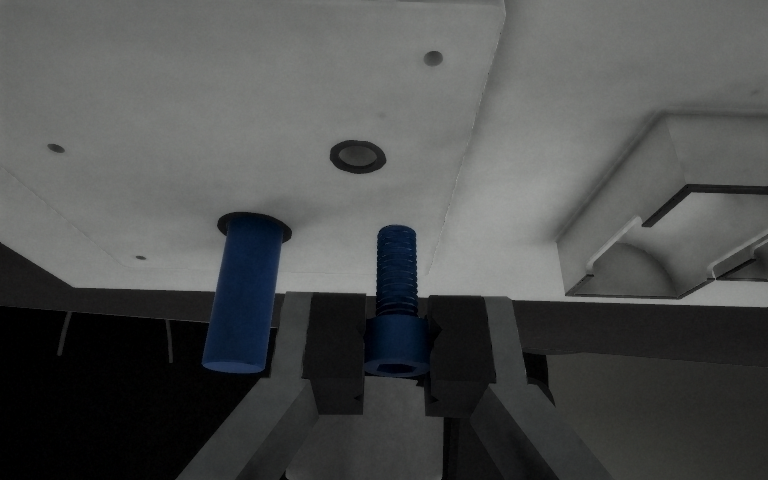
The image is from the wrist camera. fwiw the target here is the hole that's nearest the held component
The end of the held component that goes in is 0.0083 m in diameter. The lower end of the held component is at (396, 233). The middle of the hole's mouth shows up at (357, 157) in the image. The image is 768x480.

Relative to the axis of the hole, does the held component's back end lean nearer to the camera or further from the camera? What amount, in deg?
Nearer, 4 degrees
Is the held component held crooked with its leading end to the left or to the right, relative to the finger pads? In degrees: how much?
0 degrees
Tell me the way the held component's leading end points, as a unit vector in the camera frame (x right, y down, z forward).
[0.02, -0.86, 0.51]
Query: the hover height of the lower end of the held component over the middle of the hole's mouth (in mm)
19 mm
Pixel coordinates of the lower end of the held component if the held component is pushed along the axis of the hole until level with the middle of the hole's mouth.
(397, 159)
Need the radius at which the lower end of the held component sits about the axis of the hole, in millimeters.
9 mm
